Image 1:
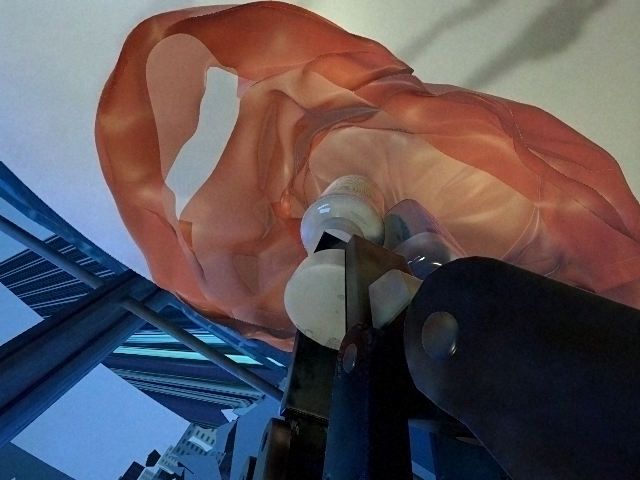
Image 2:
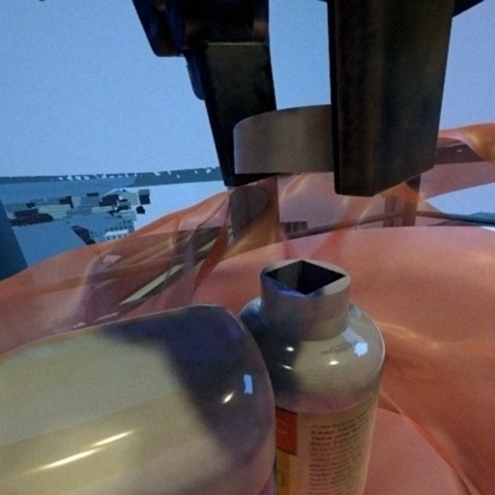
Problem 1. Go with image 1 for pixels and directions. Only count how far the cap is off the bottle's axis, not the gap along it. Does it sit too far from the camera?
No.

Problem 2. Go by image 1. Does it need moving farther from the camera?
Yes.

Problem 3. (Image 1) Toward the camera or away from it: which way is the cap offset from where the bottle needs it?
Toward

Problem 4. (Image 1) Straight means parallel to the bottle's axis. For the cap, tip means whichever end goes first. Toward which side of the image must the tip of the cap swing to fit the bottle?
Left

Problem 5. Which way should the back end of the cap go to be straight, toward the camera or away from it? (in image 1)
Away from the camera, by 2°.

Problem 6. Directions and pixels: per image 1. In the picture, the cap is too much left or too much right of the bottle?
Too much right

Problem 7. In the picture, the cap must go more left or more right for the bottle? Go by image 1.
More left

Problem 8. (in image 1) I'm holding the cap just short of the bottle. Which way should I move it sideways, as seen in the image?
Left.
